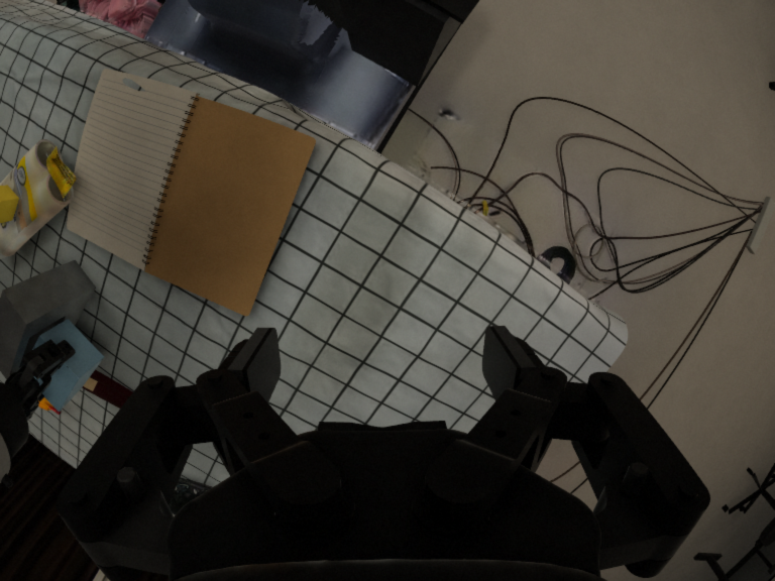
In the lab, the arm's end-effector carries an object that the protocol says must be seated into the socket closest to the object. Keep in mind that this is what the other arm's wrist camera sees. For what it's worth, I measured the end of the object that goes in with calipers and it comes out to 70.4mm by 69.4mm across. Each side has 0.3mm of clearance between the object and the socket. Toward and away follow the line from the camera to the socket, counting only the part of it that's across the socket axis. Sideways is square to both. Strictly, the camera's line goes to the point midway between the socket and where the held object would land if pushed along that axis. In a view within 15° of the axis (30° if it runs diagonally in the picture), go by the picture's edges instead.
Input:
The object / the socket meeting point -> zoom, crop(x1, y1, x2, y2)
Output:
crop(10, 260, 130, 380)
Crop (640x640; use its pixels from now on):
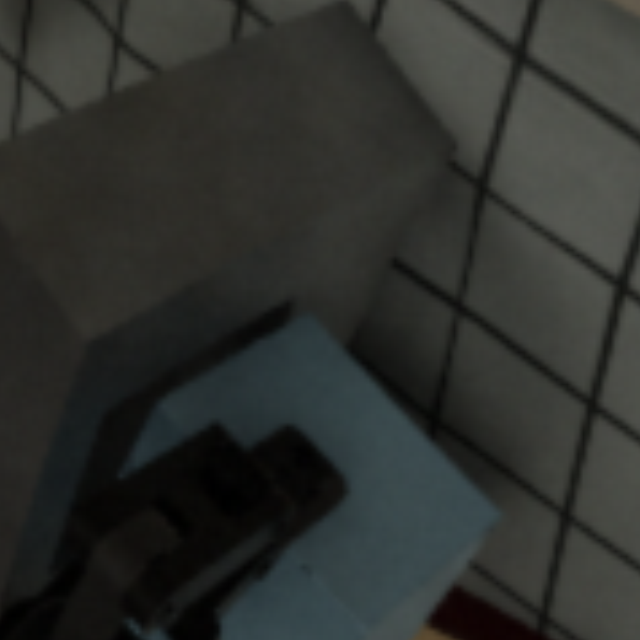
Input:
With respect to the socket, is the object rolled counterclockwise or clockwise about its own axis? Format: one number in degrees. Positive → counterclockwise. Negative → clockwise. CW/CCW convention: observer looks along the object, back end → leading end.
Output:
-11.4
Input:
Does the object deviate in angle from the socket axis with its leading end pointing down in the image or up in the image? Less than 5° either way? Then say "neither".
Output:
neither
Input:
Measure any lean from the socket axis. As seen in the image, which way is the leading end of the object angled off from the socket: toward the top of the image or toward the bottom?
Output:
bottom
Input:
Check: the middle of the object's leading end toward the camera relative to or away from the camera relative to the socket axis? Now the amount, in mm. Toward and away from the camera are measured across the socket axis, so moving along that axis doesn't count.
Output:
Hard to tell from this view: probably between 15.0 mm toward and 4.0 mm away. I'd look again from closer, or from another side.
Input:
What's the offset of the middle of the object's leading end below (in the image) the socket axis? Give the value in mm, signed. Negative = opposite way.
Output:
-0.4
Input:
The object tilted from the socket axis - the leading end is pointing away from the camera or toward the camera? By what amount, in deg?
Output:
toward, 2.9°
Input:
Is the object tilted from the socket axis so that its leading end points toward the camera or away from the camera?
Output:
toward
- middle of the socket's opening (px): (169, 434)
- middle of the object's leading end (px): (181, 447)
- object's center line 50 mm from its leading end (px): (318, 597)
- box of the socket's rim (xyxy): [45, 290, 302, 579]
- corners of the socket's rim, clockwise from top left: (106, 407), (302, 290), (222, 456), (45, 579)
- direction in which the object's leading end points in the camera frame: [-0.65, -0.70, -0.31]
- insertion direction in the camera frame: [-0.66, -0.71, -0.24]
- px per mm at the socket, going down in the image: 3.9
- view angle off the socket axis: 73.3°
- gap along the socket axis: 4.2 mm
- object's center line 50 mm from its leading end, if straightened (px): (310, 604)
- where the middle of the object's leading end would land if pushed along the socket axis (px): (171, 434)
